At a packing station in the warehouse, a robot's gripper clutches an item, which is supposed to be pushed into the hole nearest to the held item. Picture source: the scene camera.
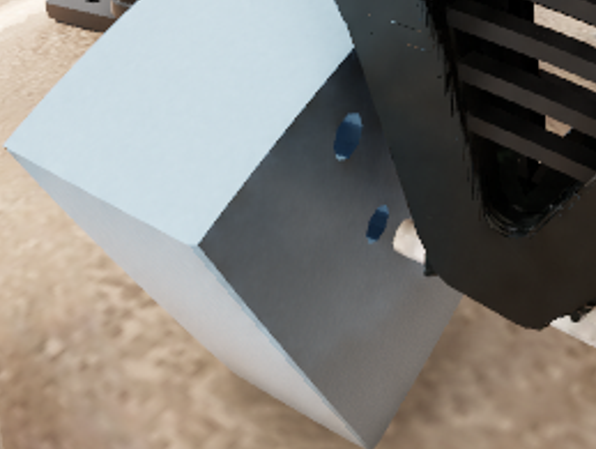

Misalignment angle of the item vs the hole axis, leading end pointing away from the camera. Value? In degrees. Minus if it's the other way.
-4
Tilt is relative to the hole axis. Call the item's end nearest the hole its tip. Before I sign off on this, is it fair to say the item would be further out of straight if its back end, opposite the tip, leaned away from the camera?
Yes
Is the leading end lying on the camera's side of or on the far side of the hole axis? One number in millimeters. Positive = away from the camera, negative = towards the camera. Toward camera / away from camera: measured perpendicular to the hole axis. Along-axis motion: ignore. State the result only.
+0.3
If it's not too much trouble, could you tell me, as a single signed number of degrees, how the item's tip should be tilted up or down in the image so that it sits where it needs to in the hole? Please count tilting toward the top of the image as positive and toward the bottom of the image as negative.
-3°
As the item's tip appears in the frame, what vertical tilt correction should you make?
Tip tilted down
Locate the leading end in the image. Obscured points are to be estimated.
(400, 233)
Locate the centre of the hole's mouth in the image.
(377, 224)
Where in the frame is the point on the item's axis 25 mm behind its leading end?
(581, 318)
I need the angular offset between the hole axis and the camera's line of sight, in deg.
66°
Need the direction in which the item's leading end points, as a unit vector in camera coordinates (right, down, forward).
[-0.86, -0.42, 0.30]
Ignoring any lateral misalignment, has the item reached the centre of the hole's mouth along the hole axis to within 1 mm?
No
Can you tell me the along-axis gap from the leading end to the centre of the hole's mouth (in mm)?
3.3 mm
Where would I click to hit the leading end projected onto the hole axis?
(399, 233)
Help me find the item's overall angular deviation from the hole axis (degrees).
4°
